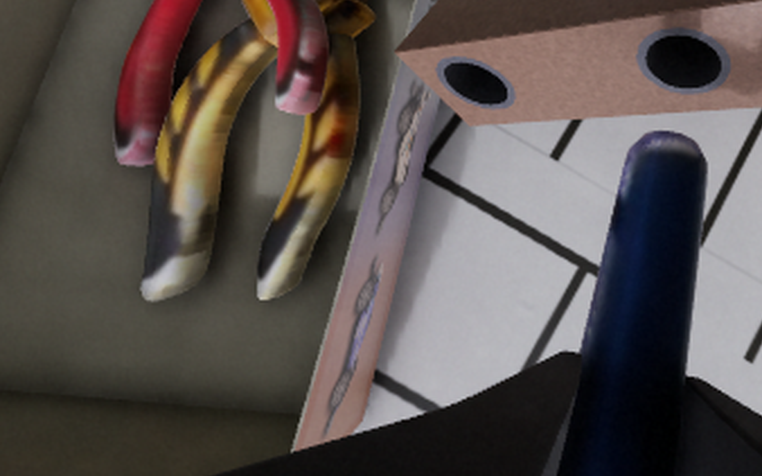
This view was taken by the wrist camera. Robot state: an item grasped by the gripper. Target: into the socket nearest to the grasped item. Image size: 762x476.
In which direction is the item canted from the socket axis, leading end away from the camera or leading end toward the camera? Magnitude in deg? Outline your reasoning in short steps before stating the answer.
Leading end at [670, 140]
30 mm back along its center line: [637, 335]
If it were straight, that would be at [635, 331]
The difference has a component of 4.2 px away from the camera
At about 1.59 px/mm, that's 4.2 / 1.59 = 2.6 mm
Its rear end leans asin(2.6 / 30) = 5° that way, so its leading end points toward the camera
Answer: toward, 5°
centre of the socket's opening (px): [683, 63]
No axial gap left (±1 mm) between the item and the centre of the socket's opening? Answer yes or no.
no
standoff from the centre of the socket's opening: 18.7 mm
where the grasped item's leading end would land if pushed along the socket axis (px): [685, 65]
